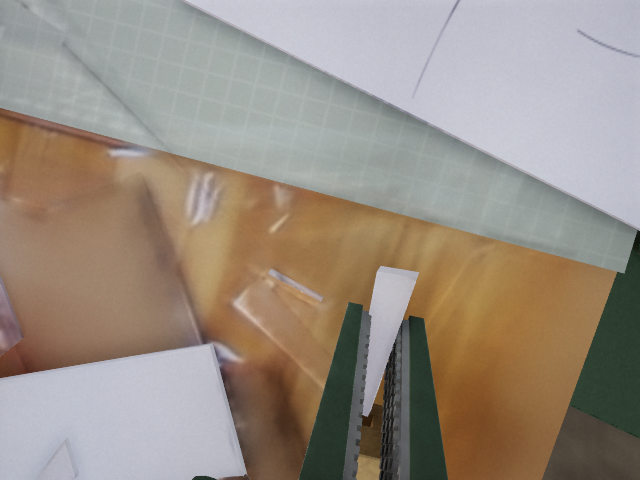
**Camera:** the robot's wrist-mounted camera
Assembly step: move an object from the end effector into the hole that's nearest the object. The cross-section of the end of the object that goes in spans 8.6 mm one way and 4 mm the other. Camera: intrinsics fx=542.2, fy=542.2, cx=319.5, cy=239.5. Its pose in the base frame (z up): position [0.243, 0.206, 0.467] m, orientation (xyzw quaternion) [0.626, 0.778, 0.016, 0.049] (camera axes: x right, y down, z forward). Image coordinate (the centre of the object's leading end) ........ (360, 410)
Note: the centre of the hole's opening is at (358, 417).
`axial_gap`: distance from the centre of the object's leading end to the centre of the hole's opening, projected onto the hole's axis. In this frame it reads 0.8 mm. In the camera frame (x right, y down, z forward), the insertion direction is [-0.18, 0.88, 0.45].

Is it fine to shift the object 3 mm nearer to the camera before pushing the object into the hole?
Not yet. Roll the object 14° anticlockwise, as seen from its tail end. Then make that move, and guide it straight in.

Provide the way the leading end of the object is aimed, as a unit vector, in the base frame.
[0.94, 0.02, -0.35]

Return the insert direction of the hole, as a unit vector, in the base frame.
[0.93, 0.00, -0.36]

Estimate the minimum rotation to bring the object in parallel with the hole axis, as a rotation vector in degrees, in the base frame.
[0, 0, -1]

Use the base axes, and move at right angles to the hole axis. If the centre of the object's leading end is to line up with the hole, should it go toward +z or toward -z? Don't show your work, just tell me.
+z

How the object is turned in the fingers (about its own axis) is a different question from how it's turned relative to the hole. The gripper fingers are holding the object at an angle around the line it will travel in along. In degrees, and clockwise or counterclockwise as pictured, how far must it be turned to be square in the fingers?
14 degrees, counterclockwise

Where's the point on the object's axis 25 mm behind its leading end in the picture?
(375, 352)

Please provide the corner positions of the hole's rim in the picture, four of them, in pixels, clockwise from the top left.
(343, 407), (373, 414), (373, 427), (342, 420)

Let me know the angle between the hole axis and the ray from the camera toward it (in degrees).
47

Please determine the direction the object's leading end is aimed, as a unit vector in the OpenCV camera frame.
[-0.16, 0.88, 0.44]

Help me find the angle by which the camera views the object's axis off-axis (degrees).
48

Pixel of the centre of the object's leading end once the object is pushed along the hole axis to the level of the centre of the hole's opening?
(359, 412)
